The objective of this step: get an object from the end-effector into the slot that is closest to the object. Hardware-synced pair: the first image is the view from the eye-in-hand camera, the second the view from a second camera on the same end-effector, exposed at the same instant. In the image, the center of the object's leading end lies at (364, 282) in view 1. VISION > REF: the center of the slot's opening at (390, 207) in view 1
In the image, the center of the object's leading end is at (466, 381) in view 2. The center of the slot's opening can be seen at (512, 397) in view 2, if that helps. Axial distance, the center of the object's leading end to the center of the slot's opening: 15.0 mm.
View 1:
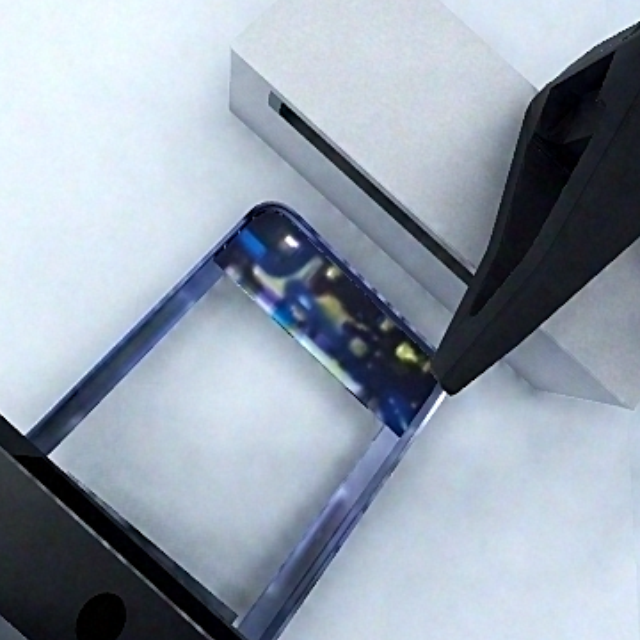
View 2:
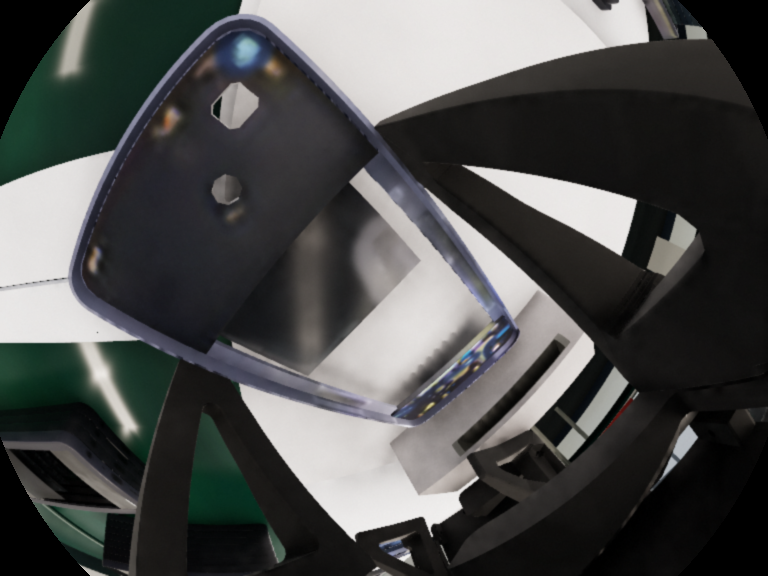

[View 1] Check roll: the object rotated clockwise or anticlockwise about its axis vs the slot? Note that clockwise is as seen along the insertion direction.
Clockwise
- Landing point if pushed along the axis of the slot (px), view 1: (396, 245)
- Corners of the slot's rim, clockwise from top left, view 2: (554, 338), (565, 347), (464, 452), (456, 441)
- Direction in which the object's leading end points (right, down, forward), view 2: [0.60, 0.47, 0.65]
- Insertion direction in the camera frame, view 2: [0.64, 0.50, 0.58]
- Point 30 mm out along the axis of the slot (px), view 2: (494, 384)
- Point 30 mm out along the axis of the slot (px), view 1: (316, 292)
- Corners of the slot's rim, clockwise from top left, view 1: (281, 101), (508, 307), (492, 308), (278, 113)
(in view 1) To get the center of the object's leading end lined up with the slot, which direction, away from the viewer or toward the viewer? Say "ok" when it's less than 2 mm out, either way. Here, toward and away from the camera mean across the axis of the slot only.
Toward
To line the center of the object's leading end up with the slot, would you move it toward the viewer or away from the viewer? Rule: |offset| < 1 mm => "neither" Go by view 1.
Toward
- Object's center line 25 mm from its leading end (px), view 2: (447, 370)
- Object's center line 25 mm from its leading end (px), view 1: (309, 348)
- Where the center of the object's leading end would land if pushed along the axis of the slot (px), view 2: (477, 387)
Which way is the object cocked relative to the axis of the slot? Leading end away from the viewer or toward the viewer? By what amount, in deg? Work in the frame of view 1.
5° away
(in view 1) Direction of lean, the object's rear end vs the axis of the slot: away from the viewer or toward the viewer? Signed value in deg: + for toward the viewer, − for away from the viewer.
5
